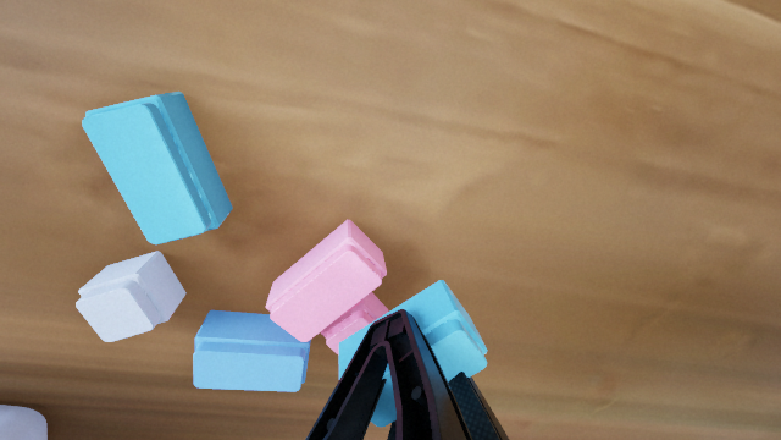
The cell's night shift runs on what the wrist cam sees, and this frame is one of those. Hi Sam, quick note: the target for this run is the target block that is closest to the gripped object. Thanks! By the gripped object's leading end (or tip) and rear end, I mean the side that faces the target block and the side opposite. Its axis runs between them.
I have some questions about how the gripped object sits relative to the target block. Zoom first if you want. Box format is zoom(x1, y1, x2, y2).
zoom(150, 30, 560, 440)
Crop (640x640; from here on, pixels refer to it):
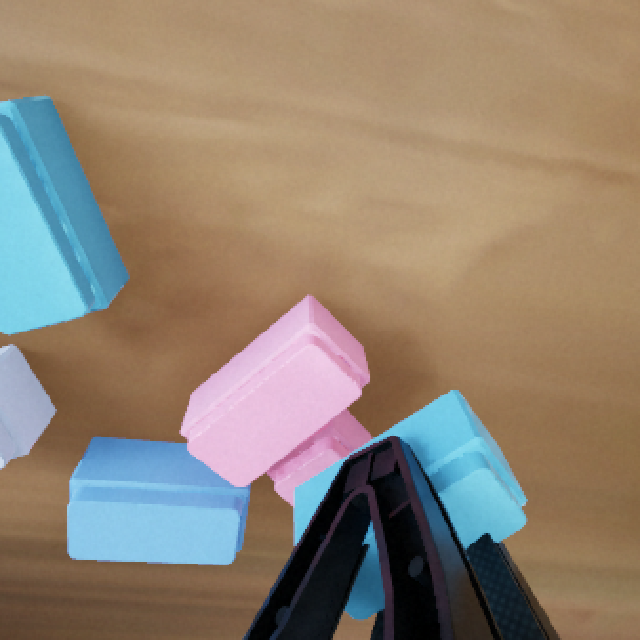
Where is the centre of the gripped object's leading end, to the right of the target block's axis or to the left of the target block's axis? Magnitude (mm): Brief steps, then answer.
Leading end at (397, 468), target block at (274, 420)
Gap along the axis ≈ 9.5 mm
Pushed straight on, it lands at (391, 440)
Its miss has a component of 114.3 px to the right
Scale that way ≈ 4.57 px/mm
Offset = 114.3 / 4.57 = 25.0 mm
Answer: right, 25.0 mm
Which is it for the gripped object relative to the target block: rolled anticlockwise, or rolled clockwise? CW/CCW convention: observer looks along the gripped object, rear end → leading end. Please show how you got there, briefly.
Across its leading end, its midline runs from (319, 516) to (479, 418)
Matched to the target block, that would run from (326, 522) to (473, 412)
So it's rolled about 7° clockwise
Answer: clockwise
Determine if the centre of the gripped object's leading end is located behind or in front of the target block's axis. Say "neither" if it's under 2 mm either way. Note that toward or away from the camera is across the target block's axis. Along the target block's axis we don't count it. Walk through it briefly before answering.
Leading end at (397, 468), target block at (274, 420)
Gap along the axis ≈ 9.5 mm
Pushed straight on, it lands at (391, 440)
Its miss has a component of 33.2 px away from the viewer
Scale that way ≈ 3.74 px/mm
Offset = 33.2 / 3.74 = 8.9 mm
Answer: behind
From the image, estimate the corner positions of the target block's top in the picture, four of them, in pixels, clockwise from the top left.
(180, 447), (311, 340), (367, 393), (240, 492)
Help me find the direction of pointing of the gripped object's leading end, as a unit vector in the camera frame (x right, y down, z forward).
[-0.14, -0.41, 0.90]
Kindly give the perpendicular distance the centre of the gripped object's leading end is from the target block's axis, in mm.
26.5 mm
